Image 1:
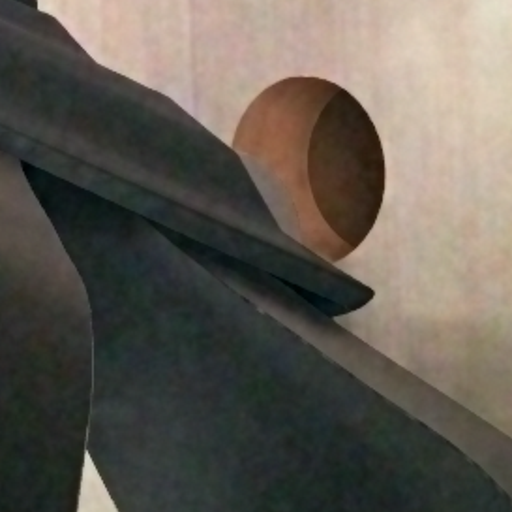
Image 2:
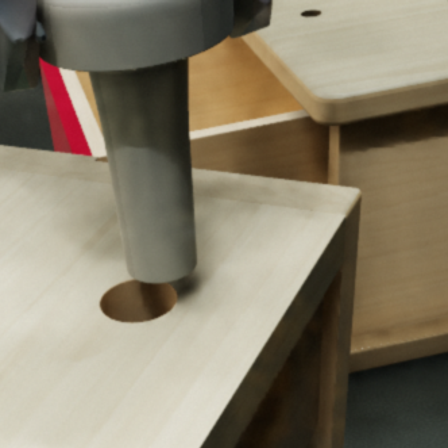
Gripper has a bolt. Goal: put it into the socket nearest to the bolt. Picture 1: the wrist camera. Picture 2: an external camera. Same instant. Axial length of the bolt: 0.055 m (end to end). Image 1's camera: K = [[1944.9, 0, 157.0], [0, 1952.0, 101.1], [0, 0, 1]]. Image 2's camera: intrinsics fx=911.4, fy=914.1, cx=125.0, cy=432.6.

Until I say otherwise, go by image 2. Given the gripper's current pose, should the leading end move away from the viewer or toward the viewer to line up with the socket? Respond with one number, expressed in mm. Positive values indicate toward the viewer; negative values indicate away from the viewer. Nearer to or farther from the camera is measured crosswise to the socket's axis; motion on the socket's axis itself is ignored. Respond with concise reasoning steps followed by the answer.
Image 2: leading end at (162, 265), socket at (138, 299)
Image 1: leading end at (231, 236), socket at (304, 171)
Let g be the gap along the axis, d the offset away from image 2's camera, and s the offset to the right in image 2
s ≈ 5.6 mm
In image 2 it looks 6.2 mm out along the axis: 0.84 g + 0.55 d - 0.01 s = 6.2
In image 1 it looks 4.8 mm across the axis (down is positive): 0.9 d + 0.44 s = 4.8
Solving: g = 5.7 mm, d = 2.6 mm
So: 2.6
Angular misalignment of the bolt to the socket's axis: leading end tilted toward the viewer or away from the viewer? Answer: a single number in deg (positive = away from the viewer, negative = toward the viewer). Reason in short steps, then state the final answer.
Leading end at (162, 265)
50 mm back along its center line: (131, 5)
If it were straight, that would be at (135, 6)
The difference has a component of 2.1 px away from the viewer
At about 1.88 px/mm, that's 2.1 / 1.88 = 1.1 mm
Its tail end leans asin(1.1 / 50) = 1° that way, so its leading end points toward the viewer
So: -1
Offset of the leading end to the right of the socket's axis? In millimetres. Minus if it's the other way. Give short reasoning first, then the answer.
Leading end at (162, 265), socket at (138, 299)
Gap along the axis ≈ 5.8 mm
Pushed straight in, it lands at (164, 289)
Its miss has a component of 27.1 px to the right
Scale that way ≈ 4.85 px/mm
Offset = 27.1 / 4.85 = 5.6 mm
So: 5.6
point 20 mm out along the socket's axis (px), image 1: (153, 183)
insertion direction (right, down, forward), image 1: [0.63, -0.02, 0.78]
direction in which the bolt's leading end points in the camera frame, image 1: [0.61, -0.03, 0.79]
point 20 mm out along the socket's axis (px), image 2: (127, 211)
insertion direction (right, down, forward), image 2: [0.11, 0.74, 0.66]
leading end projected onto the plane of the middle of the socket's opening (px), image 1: (271, 231)
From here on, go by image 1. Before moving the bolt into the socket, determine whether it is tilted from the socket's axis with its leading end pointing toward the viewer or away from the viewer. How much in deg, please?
1° away
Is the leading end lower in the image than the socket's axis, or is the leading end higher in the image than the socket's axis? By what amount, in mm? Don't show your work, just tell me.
4.7 mm lower
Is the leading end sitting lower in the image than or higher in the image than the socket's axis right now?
lower
